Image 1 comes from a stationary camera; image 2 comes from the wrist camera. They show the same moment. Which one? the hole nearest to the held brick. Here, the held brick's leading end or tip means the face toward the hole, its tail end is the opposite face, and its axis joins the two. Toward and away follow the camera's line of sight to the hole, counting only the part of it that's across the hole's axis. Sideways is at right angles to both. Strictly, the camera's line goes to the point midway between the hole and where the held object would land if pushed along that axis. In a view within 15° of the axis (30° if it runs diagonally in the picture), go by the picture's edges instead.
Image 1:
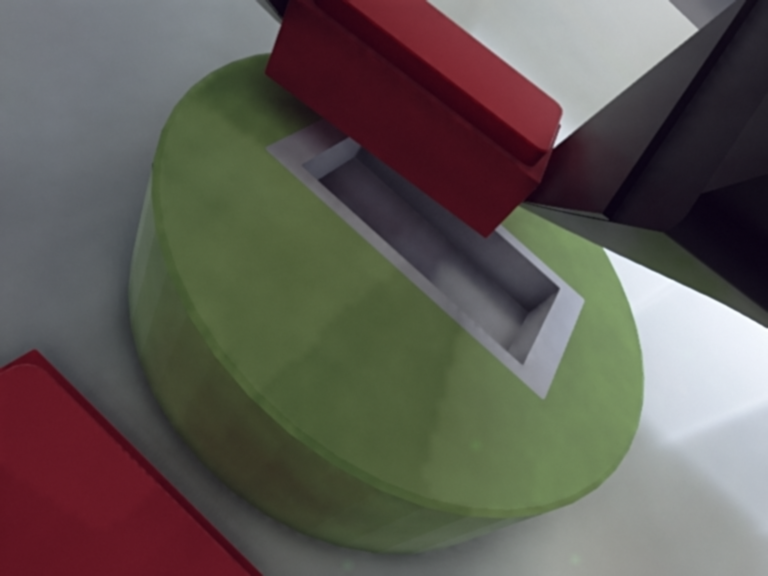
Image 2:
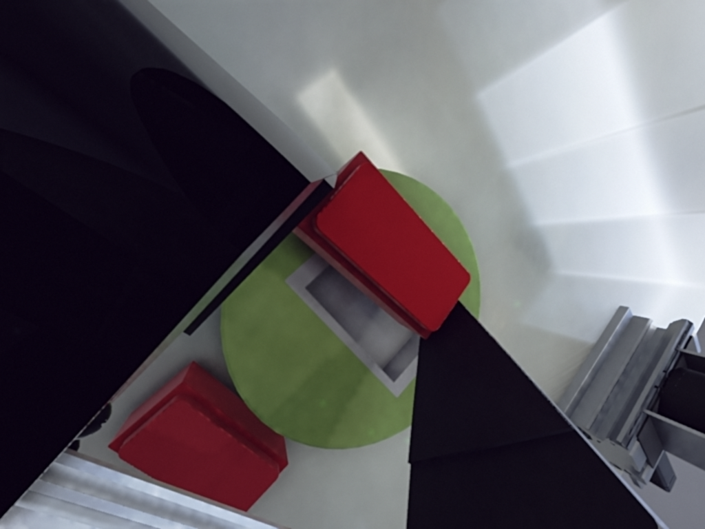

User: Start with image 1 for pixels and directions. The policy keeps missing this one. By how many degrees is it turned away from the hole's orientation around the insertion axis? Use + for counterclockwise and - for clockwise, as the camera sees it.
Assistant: 8°

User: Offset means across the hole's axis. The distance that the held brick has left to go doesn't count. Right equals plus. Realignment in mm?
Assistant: 22.7 mm

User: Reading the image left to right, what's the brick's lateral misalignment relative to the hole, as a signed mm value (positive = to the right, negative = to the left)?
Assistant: -22.7 mm

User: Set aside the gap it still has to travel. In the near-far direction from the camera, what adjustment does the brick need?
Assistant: Move it nearer the camera.

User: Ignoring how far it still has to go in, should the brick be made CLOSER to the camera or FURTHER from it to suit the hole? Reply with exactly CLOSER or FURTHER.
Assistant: CLOSER

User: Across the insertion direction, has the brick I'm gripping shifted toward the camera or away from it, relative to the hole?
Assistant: It has shifted away from the camera.
